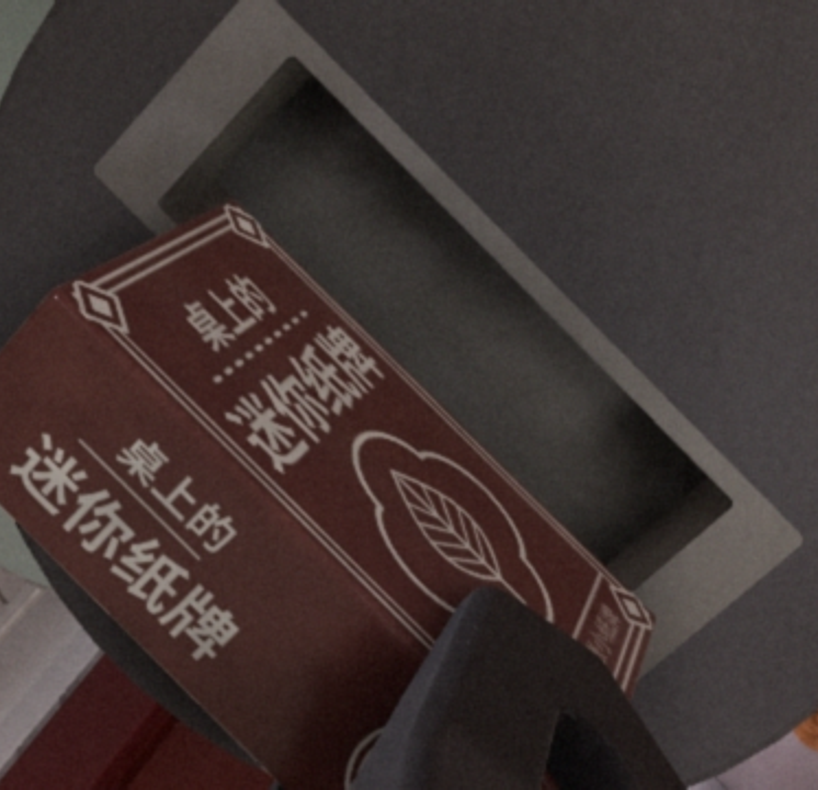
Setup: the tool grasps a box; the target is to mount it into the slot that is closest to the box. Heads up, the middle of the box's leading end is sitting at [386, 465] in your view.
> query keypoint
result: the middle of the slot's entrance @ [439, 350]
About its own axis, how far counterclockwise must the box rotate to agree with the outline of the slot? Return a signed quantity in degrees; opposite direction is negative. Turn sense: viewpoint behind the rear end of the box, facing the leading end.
-1.0
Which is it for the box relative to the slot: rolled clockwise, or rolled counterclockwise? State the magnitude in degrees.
1.0° counterclockwise
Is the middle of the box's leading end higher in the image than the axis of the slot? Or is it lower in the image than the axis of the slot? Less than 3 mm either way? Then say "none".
lower
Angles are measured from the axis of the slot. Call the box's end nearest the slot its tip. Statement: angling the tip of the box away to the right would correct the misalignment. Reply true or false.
false
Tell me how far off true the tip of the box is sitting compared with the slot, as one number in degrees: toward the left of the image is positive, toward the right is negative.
-3.4°
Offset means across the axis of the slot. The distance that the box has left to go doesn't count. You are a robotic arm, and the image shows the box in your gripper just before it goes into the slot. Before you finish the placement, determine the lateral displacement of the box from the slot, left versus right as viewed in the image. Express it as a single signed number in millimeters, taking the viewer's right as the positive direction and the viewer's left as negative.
-5 mm
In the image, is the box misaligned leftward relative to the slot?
Yes
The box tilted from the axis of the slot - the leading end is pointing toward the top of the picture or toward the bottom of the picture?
up
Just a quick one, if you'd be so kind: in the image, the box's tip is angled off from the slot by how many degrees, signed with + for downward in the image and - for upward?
-2.8°
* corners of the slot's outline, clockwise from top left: [291, 52], [736, 503], [581, 635], [155, 203]
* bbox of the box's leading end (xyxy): [125, 195, 660, 723]
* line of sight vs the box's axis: 25.1°
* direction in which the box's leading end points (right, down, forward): [0.30, -0.29, 0.91]
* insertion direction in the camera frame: [0.24, -0.24, 0.94]
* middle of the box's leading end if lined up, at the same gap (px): [434, 356]
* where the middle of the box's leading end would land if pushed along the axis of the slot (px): [392, 457]
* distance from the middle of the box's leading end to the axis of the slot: 13 mm
